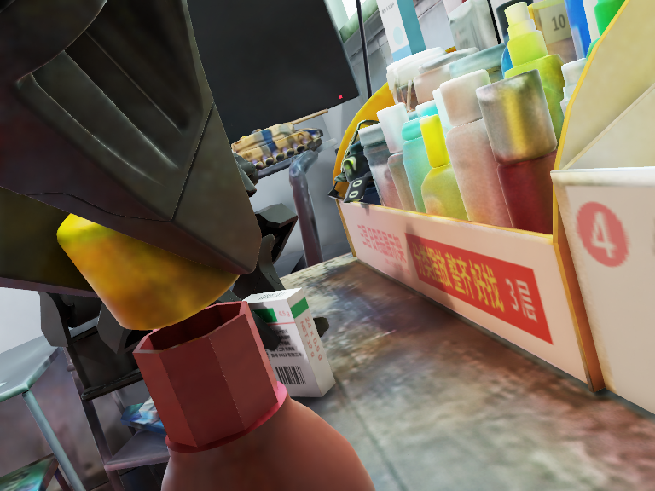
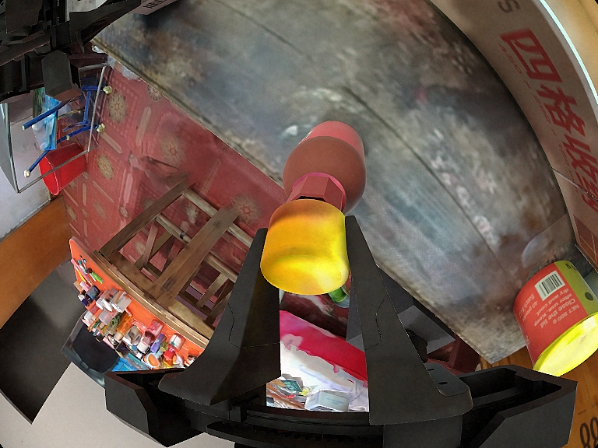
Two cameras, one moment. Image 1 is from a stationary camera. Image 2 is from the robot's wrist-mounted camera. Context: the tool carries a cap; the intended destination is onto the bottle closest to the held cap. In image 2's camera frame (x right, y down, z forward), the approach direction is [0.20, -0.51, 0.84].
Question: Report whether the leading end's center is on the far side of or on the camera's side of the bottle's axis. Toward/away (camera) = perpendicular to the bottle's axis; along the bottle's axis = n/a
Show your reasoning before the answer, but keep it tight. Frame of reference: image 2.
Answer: Image 2: leading end at (309, 225), bottle at (311, 219)
Image 1: leading end at (188, 286), bottle at (192, 325)
Let g be the gap along the axis, d the offset away from image 2's camera, and s the offset to the right in image 2
s ≈ -0.1 mm
In image 2 it looks 2.5 mm out along the axis: 0.52 g + 0.85 d = 2.5
In image 1 it looks 8.9 mm out along the axis: 0.97 g - 0.07 d - 0.23 s = 8.9
Solving: g = 9.0 mm, d = -2.5 mm
Final answer: camera's side
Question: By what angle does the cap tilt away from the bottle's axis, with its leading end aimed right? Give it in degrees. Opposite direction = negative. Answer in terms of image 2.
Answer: -9
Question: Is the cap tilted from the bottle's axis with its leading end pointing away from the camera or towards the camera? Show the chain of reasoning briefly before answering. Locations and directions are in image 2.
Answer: Leading end at (309, 225)
20 mm back along its center line: (305, 262)
If it were straight, that would be at (300, 252)
The difference has a component of 9.6 px away from the camera
At about 2.0 px/mm, that's 9.6 / 2.0 = 4.8 mm
Its tail end leans asin(4.8 / 20) = 14° that way, so its leading end points towards the camera
Final answer: towards
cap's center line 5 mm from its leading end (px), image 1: (177, 269)
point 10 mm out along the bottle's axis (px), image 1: (176, 286)
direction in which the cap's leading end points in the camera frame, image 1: [0.39, 0.81, 0.44]
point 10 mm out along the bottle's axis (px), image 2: (307, 230)
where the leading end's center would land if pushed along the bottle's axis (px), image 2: (312, 215)
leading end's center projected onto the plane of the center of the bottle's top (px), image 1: (201, 320)
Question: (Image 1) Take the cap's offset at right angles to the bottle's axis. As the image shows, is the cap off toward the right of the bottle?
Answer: Yes
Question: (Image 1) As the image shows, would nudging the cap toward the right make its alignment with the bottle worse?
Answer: Yes
